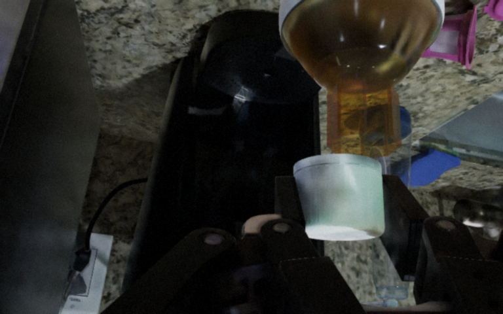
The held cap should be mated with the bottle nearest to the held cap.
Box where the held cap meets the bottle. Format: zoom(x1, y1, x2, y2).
zoom(240, 70, 430, 260)
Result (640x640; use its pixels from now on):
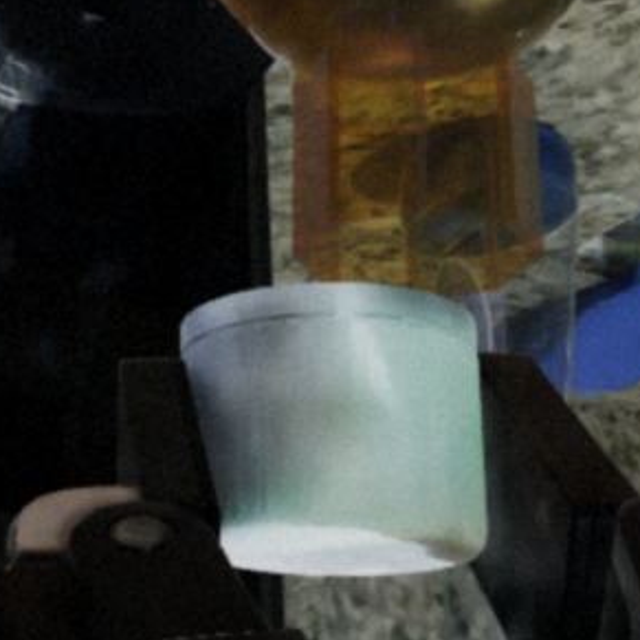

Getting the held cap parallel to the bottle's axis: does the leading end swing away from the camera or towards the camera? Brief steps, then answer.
Leading end at (324,328)
20 mm back along its center line: (327,510)
If it were straight, that would be at (324,507)
The difference has a component of 2.4 px away from the camera
At about 2.39 px/mm, that's 2.4 / 2.39 = 1.0 mm
Its rear end leans asin(1.0 / 20) = 3° that way, so its leading end points towards the camera
So: away

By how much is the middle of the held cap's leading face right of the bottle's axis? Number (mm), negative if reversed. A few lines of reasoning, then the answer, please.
Leading end at (324,328), bottle at (416,257)
Gap along the axis ≈ 8.2 mm
Pushed straight on, it lands at (324,259)
Its miss has a component of 91.8 px left
Scale that way ≈ 9.25 px/mm
Offset = 91.8 / 9.25 = 9.9 mm
So: -9.9
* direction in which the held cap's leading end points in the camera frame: [0.05, -0.94, 0.33]
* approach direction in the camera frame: [0.07, -0.93, 0.37]
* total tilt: 3°
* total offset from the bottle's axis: 9.9 mm
